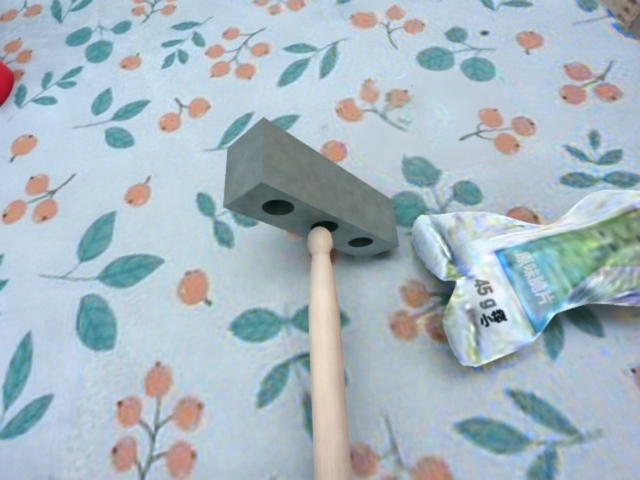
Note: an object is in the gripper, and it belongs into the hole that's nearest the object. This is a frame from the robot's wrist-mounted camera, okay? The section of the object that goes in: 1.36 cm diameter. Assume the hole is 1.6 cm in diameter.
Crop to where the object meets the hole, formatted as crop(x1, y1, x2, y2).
crop(240, 190, 400, 350)
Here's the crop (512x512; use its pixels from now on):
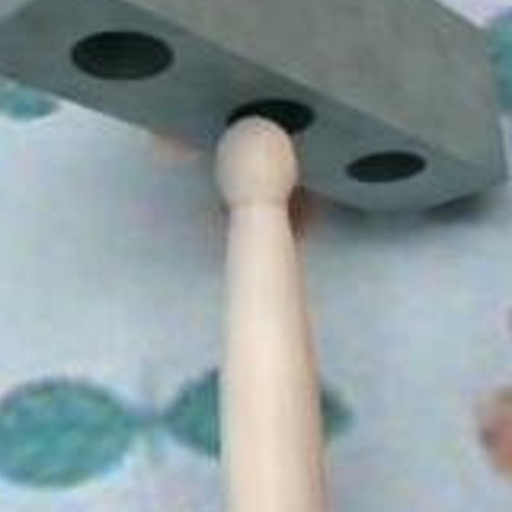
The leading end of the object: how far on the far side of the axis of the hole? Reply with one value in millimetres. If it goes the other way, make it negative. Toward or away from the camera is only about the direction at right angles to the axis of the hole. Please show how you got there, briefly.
Leading end at (253, 119), hole at (270, 119)
Gap along the axis ≈ 2.8 mm
Pushed straight in, it lands at (252, 104)
Its miss has a component of 15.8 px toward the camera
Scale that way ≈ 2.49 px/mm
Offset = 15.8 / 2.49 = 6.3 mm
Answer: -6.3
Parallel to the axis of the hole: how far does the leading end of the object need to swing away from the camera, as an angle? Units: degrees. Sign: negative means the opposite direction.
6
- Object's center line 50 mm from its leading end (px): (270, 418)
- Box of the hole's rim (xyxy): [225, 99, 315, 138]
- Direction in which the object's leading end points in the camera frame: [-0.05, -0.95, 0.30]
